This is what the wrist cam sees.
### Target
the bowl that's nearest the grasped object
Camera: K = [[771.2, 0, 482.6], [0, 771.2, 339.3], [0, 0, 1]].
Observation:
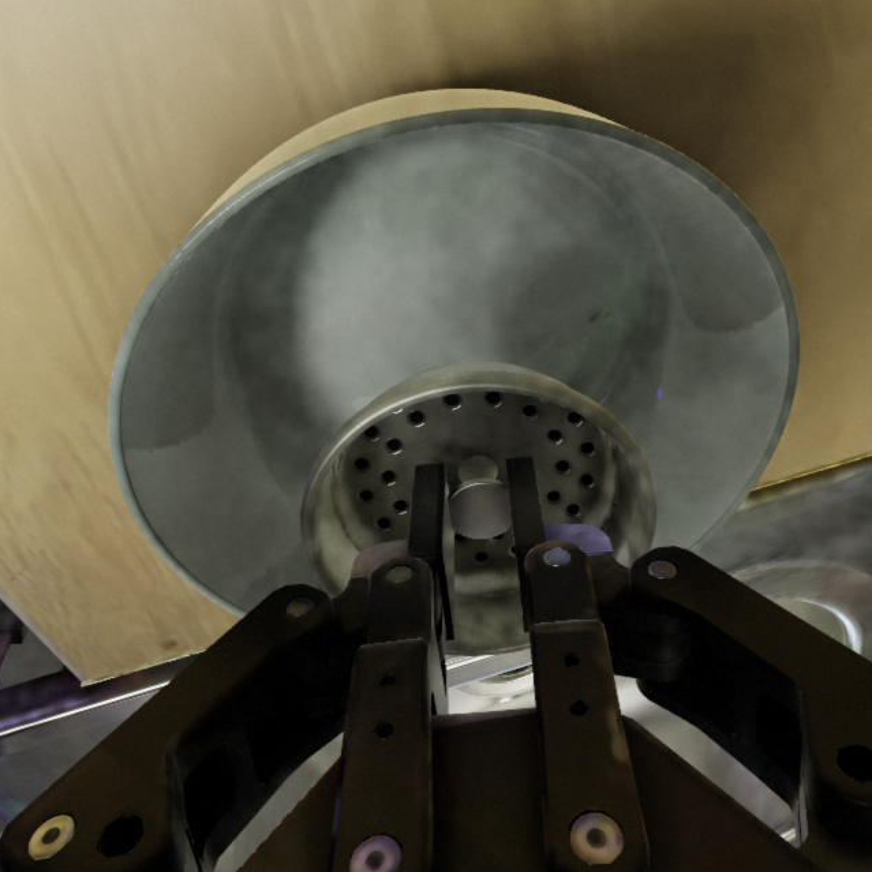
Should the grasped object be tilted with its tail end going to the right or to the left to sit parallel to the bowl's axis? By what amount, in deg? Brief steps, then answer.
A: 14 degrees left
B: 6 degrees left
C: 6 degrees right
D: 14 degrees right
Leading end at (475, 470)
20 mm back along its center line: (479, 523)
If it were straight, that would be at (490, 529)
The difference has a component of 9.1 px to the left
At about 4.31 px/mm, that's 9.1 / 4.31 = 2.1 mm
Its tail end leans asin(2.1 / 20) = 6° that way, so its leading end points to the right
=> C
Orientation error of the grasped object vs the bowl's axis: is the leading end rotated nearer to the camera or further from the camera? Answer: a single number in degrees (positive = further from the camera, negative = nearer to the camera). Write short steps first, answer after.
Leading end at (475, 470)
20 mm back along its center line: (479, 523)
If it were straight, that would be at (490, 529)
The difference has a component of 8.2 px nearer to the camera
At about 2.89 px/mm, that's 8.2 / 2.89 = 2.8 mm
Its tail end leans asin(2.8 / 20) = 8° that way, so its leading end points further from the camera
=> 8
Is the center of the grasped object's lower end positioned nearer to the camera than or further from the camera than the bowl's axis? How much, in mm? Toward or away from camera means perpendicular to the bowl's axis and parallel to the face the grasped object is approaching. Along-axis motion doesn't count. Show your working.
Leading end at (475, 470), bowl at (479, 449)
Gap along the axis ≈ 6.1 mm
Pushed straight in, it lands at (471, 453)
Its miss has a component of 2.5 px further from the camera
Scale that way ≈ 2.8 px/mm
Offset = 2.5 / 2.8 = 0.9 mm
=> further, 0.9 mm
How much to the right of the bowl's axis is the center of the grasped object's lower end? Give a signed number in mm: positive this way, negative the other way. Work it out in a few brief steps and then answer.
Leading end at (475, 470), bowl at (479, 449)
Gap along the axis ≈ 6.1 mm
Pushed straight in, it lands at (471, 453)
Its miss has a component of 8.5 px to the left
Scale that way ≈ 3.84 px/mm
Offset = 8.5 / 3.84 = 2.2 mm
=> -2.2
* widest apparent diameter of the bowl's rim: 683 px
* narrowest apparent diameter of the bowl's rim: 516 px
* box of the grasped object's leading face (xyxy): [346, 358, 602, 565]
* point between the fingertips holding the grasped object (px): (478, 496)
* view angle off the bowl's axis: 44 degrees
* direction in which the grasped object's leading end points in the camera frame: [-0.05, -0.46, 0.88]
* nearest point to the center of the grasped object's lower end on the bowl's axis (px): (483, 465)
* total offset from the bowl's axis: 2.4 mm
